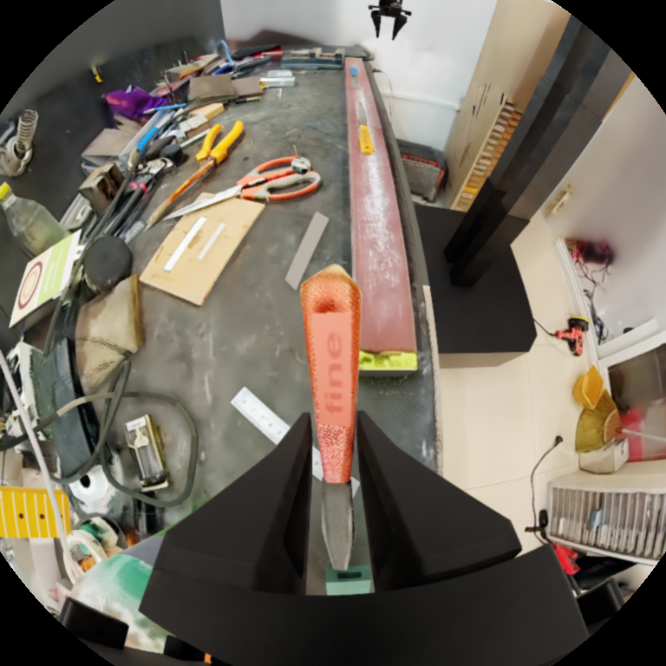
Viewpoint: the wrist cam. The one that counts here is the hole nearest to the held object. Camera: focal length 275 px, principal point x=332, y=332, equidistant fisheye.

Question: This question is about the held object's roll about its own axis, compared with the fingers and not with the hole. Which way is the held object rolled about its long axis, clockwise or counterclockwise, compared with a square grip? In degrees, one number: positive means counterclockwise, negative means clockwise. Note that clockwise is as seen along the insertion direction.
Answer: -12
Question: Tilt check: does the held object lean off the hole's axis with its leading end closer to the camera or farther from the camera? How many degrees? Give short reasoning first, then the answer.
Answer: If it were straight, the held object would be seen about 30° from end-on
It's seen about 26° from end-on
Its rear end leans 30 - 26 = 4° closer to the camera, so its leading end points farther from the camera
So: farther, 4 deg
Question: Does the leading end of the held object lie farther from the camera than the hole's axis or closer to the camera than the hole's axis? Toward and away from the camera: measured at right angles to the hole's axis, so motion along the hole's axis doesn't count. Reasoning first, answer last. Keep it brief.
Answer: Leading end at x=340, y=569, hole at x=349, y=575
Gap along the axis ≈ 16.1 mm
Pushed straight in, it lands at x=340, y=579
Its miss has a component of 3.8 px closer to the camera
Scale that way ≈ 1.08 px/mm
Offset = 3.8 / 1.08 = 3.5 mm
So: closer
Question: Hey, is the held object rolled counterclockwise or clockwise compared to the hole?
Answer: clockwise
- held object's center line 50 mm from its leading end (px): x=339, y=533
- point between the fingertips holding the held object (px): x=334, y=422
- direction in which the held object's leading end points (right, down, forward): [0.03, 0.97, 0.25]
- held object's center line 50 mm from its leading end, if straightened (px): x=339, y=528
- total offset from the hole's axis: 7.2 mm
